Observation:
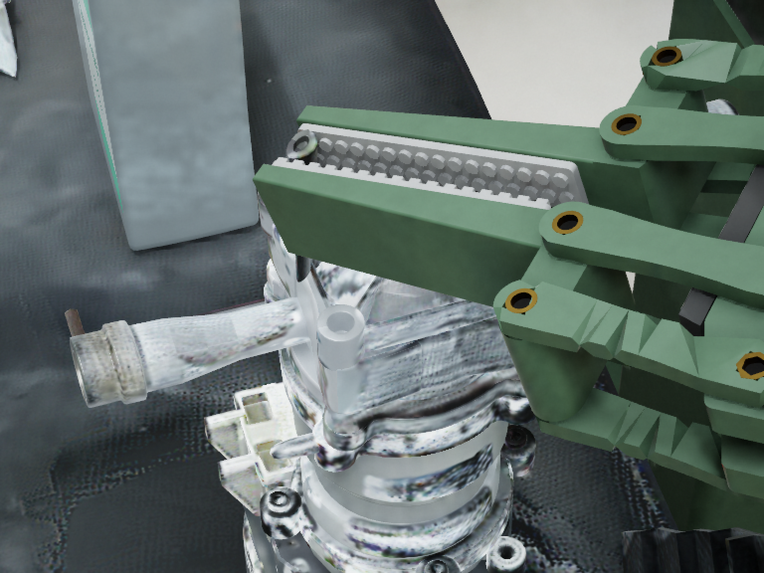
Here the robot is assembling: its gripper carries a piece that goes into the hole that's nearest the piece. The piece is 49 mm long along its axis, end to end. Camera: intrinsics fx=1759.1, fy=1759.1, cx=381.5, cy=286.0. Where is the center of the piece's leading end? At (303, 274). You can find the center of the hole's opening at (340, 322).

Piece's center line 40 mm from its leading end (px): (302, 170)
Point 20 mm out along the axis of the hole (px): (338, 265)
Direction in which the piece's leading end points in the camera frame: [-0.03, 0.56, 0.82]
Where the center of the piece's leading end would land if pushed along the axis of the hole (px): (305, 298)
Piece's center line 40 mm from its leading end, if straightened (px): (295, 153)
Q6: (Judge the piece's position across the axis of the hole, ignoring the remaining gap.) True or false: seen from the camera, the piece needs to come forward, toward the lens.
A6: True
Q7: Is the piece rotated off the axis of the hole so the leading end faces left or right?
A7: Left
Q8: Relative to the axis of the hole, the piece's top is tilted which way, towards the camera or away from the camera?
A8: Towards
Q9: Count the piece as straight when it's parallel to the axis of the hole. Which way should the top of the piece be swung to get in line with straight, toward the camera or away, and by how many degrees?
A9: Away from the camera, 7.1°
